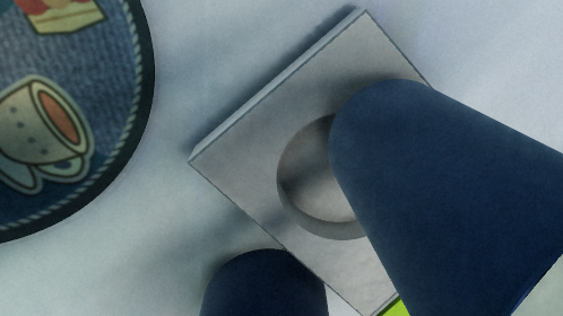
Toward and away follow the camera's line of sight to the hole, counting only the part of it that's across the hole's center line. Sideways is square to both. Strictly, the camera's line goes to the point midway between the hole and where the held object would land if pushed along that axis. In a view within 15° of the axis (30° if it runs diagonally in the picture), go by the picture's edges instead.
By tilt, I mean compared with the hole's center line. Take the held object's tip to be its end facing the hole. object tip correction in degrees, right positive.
3.9

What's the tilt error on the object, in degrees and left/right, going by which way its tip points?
3.9° left

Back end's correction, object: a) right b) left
b

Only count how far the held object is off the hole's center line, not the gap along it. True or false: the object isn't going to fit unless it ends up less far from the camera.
False

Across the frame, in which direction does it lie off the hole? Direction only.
right
